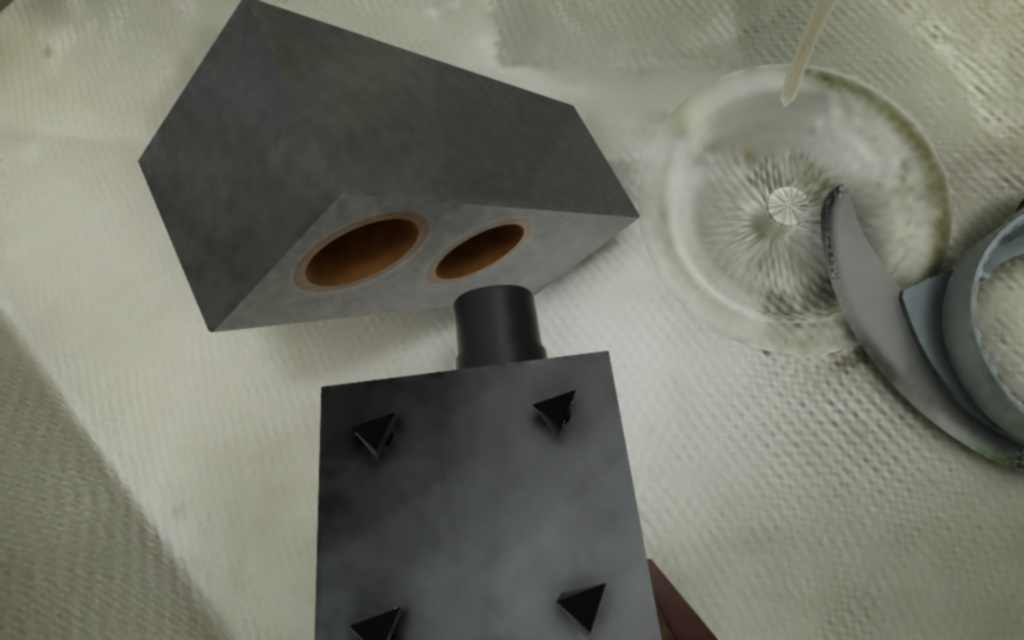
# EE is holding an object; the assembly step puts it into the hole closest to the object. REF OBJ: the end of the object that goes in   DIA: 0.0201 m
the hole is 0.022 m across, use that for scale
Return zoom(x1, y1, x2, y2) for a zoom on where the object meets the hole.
zoom(360, 180, 590, 410)
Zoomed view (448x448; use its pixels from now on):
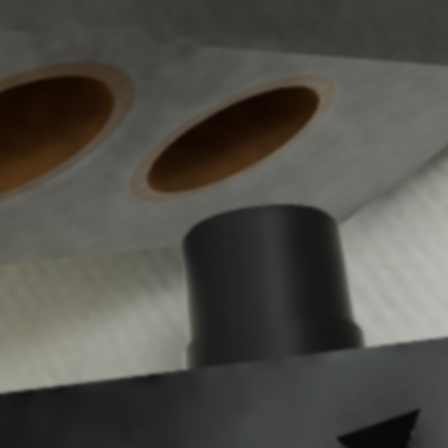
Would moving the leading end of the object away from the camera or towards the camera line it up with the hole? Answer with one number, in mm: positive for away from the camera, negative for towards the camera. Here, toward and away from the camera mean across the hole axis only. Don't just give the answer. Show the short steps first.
Leading end at (259, 227), hole at (234, 141)
Gap along the axis ≈ 11.7 mm
Pushed straight in, it lands at (212, 137)
Its miss has a component of 13.3 px towards the camera
Scale that way ≈ 2.96 px/mm
Offset = 13.3 / 2.96 = 4.5 mm
Final answer: +4.5
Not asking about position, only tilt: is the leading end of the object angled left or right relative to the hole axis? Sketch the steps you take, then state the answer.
Leading end at (259, 227)
10 mm back along its center line: (270, 316)
If it were straight, that would be at (301, 306)
The difference has a component of 32.2 px left
At about 9.29 px/mm, that's 32.2 / 9.29 = 3.5 mm
Its rear end leans asin(3.5 / 10) = 20° that way, so its leading end points right
Final answer: right
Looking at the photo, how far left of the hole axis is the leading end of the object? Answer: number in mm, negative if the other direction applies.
+2.0
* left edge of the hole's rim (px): (149, 186)
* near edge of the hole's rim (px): (218, 111)
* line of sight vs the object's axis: 73°
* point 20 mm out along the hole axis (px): (314, 292)
